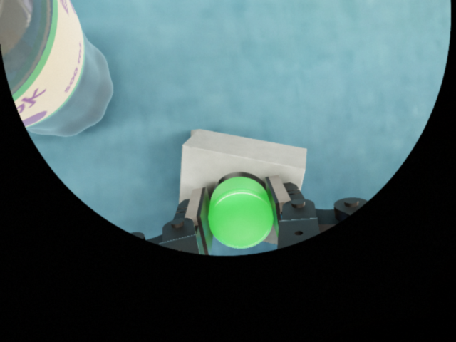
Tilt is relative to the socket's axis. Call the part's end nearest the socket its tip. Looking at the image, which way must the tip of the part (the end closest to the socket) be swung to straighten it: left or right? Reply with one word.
right
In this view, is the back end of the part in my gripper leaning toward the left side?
No
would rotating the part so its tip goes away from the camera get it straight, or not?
no
